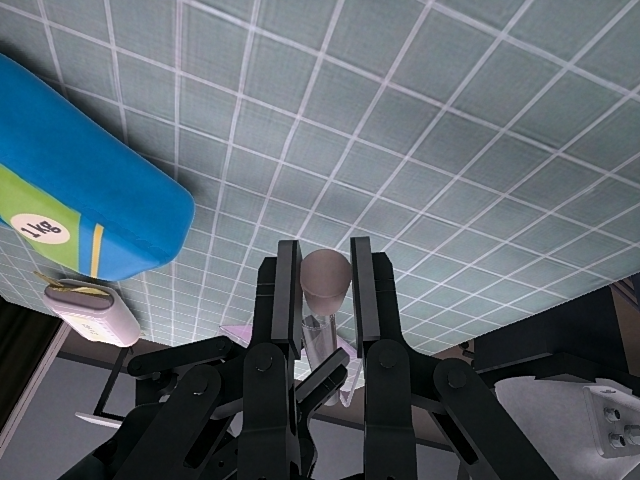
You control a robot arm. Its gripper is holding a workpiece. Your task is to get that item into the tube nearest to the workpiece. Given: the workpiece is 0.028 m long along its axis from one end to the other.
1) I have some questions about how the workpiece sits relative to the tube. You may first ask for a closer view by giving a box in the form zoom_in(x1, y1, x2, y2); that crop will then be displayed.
zoom_in(260, 250, 370, 360)
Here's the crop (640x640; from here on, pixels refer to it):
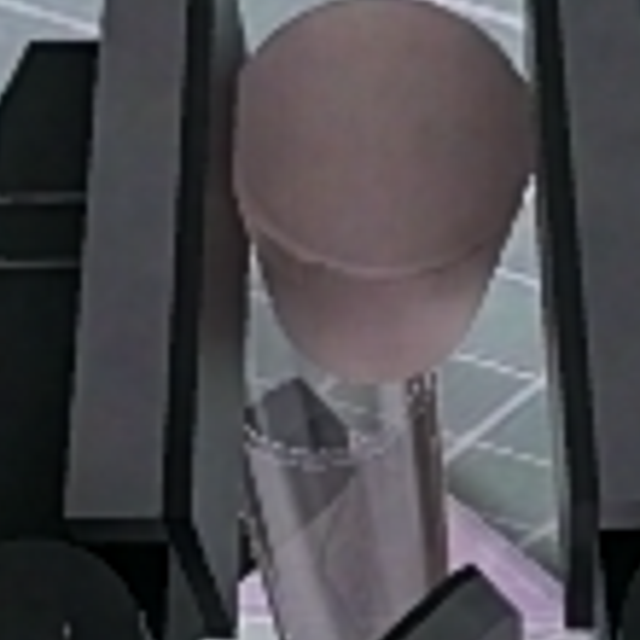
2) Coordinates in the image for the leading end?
(375, 283)
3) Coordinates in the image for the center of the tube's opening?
(317, 348)
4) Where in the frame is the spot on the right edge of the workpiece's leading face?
(481, 269)
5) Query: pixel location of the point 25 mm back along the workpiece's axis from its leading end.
(379, 145)
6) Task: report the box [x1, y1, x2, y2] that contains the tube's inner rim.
[213, 253, 422, 449]
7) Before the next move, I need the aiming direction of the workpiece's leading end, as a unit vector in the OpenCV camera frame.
[0.00, 0.48, 0.88]
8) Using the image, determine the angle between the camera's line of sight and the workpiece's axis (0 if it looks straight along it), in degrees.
20 deg
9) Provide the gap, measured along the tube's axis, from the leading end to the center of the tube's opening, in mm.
20 mm
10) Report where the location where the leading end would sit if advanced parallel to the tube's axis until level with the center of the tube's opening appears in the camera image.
(387, 387)
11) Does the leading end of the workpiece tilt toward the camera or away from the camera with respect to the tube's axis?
Away
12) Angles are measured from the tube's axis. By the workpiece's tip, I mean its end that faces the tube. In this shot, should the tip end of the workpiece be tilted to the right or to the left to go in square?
It should be tilted to the right.
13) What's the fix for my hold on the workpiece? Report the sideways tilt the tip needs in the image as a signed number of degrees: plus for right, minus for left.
3°
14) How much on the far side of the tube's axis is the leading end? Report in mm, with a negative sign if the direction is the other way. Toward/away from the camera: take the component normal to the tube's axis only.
-4
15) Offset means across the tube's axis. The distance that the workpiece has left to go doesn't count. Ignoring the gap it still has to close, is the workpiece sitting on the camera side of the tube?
Yes
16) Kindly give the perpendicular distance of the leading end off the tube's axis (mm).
7 mm
